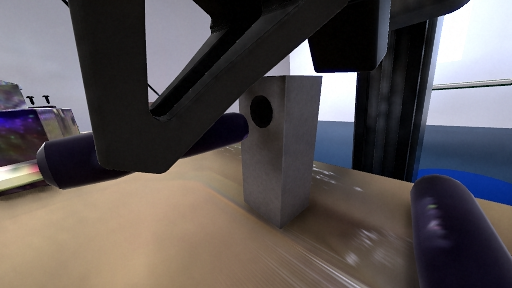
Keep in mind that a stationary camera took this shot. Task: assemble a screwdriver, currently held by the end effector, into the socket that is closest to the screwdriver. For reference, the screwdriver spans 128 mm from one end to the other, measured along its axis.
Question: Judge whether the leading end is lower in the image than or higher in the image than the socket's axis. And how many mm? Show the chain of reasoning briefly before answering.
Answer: Leading end at (242, 126), socket at (260, 112)
Gap along the axis ≈ 11.4 mm
Pushed straight in, it lands at (261, 121)
Its miss has a component of 9.8 px toward the bottom of the picture
Scale that way ≈ 2.15 px/mm
Offset = 9.8 / 2.15 = 4.6 mm
Answer: 4.6 mm lower
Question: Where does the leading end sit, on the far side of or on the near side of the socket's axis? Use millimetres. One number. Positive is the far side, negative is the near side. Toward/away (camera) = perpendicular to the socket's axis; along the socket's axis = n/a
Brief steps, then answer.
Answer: Leading end at (242, 126), socket at (260, 112)
Gap along the axis ≈ 11.4 mm
Pushed straight in, it lands at (261, 121)
Its miss has a component of 0.9 px to the far side
Scale that way ≈ 1.44 px/mm
Offset = 0.9 / 1.44 = 0.6 mm
Answer: 0.6
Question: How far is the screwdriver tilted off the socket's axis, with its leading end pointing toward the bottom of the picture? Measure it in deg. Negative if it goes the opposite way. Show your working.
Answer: Leading end at (242, 126)
50 mm back along its center line: (83, 163)
If it were straight, that would be at (82, 162)
The difference has a component of 2.2 px toward the bottom of the picture
At about 4.07 px/mm, that's 2.2 / 4.07 = 0.5 mm
Its rear end leans asin(0.5 / 50) = 1° that way, so its leading end points toward the top of the picture
Answer: -1
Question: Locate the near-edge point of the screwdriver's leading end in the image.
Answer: (250, 124)
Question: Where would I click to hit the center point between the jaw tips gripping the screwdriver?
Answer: (130, 161)
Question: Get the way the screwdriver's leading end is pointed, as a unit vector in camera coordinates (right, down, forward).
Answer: [0.74, -0.25, 0.62]
